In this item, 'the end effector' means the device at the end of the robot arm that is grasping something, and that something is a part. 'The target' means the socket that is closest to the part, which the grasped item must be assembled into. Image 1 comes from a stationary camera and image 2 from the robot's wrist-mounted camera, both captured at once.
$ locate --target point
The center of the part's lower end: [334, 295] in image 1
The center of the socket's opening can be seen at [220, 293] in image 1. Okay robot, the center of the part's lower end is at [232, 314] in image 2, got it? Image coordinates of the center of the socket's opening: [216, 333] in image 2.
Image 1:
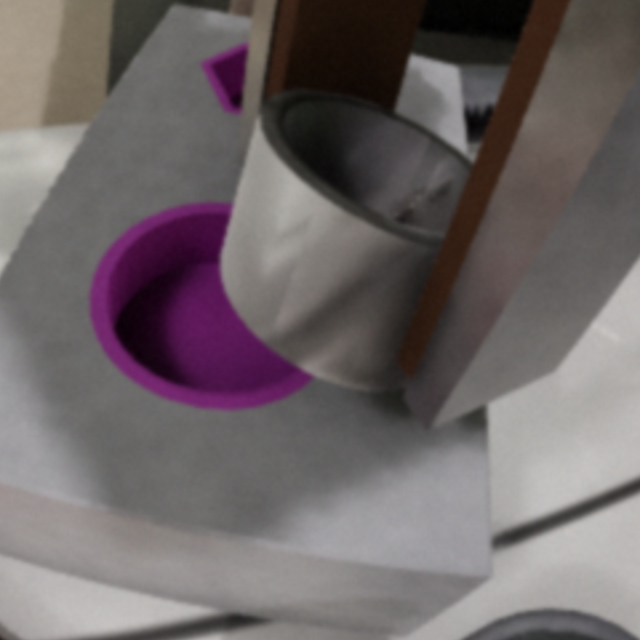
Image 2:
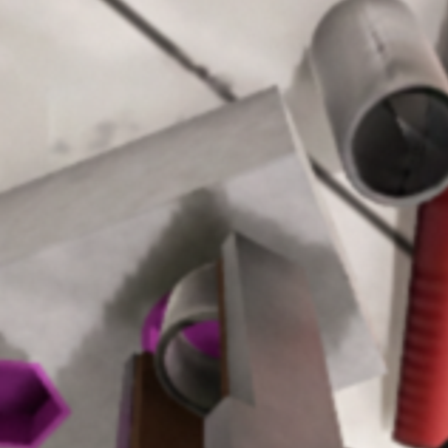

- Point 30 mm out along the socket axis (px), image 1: [248, 89]
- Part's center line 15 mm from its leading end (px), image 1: [391, 177]
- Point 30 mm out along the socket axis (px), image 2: [226, 429]
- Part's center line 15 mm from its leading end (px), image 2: [221, 359]
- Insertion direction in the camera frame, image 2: [-0.05, -0.43, 0.90]
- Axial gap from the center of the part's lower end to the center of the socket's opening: 13 mm
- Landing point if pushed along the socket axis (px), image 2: [227, 278]
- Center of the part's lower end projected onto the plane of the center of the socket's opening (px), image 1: [313, 363]
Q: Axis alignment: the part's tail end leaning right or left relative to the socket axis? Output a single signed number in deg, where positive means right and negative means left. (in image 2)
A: -12
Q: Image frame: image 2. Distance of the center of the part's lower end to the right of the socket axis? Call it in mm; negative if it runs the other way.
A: 4
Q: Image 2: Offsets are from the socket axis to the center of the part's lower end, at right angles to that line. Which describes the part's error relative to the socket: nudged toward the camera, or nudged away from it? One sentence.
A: It's nudged toward the camera.
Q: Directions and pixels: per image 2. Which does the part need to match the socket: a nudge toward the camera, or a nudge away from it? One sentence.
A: It needs a nudge away from the camera.
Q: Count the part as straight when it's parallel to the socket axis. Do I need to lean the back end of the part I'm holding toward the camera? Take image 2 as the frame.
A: No.
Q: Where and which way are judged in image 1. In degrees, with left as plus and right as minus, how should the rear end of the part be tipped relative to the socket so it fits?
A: +8°
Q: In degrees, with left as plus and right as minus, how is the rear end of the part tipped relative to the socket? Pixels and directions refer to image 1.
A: -8°
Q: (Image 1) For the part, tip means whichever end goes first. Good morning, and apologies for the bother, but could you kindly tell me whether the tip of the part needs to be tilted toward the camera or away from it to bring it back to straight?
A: Away
